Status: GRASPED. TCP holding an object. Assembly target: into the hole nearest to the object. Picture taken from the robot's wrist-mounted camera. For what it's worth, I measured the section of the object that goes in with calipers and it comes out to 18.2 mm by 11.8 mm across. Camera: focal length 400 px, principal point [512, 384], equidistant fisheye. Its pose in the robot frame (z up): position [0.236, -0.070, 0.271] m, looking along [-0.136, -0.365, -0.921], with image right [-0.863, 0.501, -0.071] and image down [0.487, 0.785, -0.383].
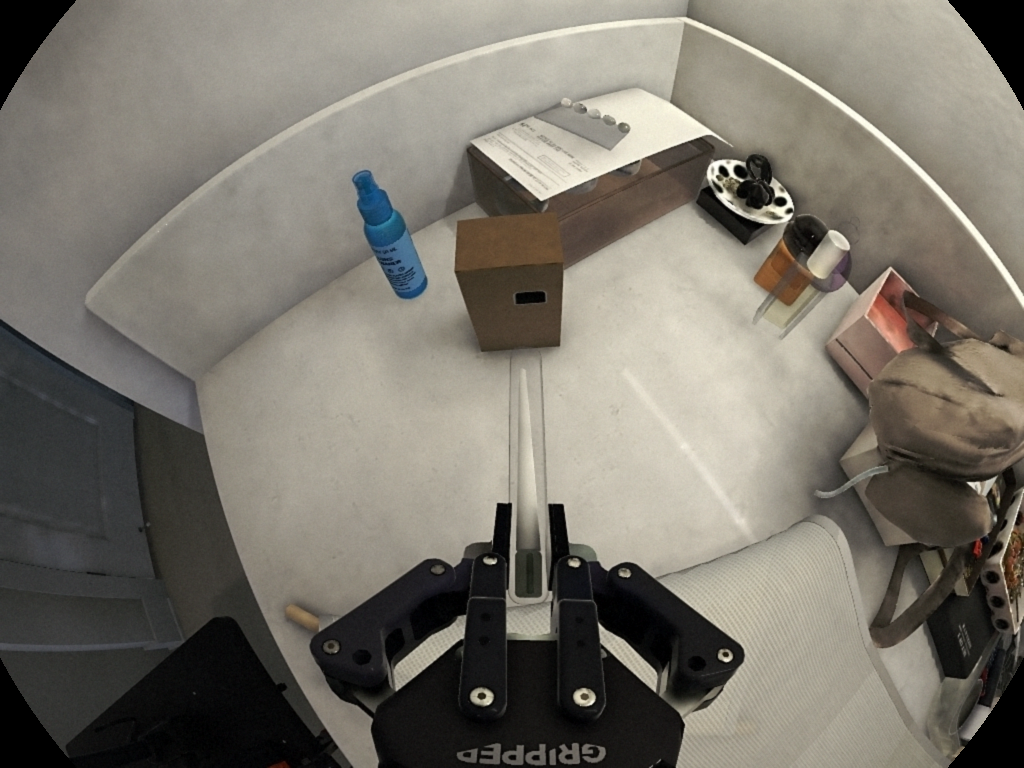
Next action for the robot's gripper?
Tilt the object's rear end 10.7 degrees away from the viewer, pivoting on its leading end. Turn it 9.5 degrees anticlockwise, as seen from its rear end. Shift the object 5.2 mm to the right and 8.0 mm toward the viewer. Then guide it straight in.
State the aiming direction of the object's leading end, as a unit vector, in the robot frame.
[-0.48, -0.86, -0.19]
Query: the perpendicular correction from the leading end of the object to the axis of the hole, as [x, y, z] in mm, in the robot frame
[-4.6, 2.4, 8.0]
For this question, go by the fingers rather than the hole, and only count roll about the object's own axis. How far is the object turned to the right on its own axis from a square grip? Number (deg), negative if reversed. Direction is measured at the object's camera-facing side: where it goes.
4.2
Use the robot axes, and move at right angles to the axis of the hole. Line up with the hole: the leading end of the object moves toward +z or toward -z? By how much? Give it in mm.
8.0 mm +z
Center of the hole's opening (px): [530, 297]
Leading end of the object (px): [525, 350]
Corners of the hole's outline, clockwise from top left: [514, 293], [545, 290], [545, 302], [515, 304]
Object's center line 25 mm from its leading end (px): [526, 386]
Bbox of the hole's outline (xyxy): [514, 290, 545, 304]
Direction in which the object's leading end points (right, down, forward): [0.00, -0.84, 0.55]
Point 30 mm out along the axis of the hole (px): [533, 340]
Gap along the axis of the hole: 32.4 mm
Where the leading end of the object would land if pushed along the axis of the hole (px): [522, 305]
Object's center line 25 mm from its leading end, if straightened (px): [527, 389]
